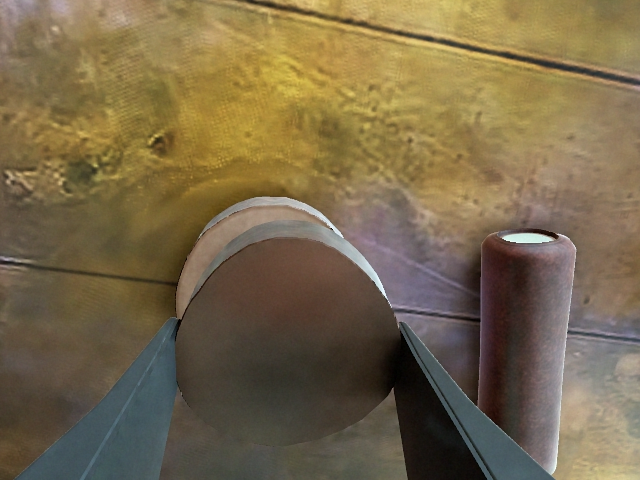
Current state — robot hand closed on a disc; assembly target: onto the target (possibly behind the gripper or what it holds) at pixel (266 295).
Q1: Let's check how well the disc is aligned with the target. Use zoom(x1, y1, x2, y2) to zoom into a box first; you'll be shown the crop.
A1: zoom(110, 90, 500, 480)
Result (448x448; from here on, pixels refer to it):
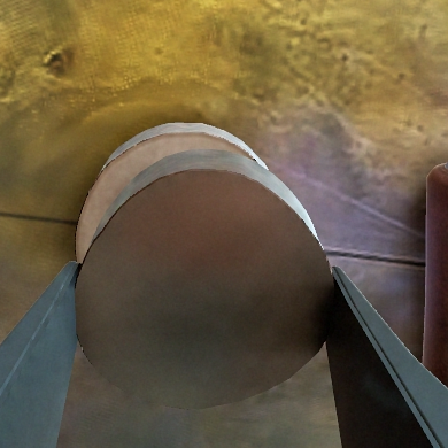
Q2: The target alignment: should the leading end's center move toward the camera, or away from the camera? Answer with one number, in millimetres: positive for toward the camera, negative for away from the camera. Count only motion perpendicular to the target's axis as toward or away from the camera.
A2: -1.0
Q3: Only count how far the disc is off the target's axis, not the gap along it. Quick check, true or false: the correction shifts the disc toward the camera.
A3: False
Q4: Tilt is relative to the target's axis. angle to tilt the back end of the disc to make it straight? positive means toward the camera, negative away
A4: +3°
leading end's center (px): (203, 263)
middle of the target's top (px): (180, 236)
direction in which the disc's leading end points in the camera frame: [-0.07, -0.33, 0.94]
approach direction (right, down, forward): [-0.09, -0.28, 0.96]
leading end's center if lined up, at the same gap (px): (178, 267)
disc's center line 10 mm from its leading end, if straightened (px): (204, 281)
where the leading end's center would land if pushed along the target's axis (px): (202, 233)
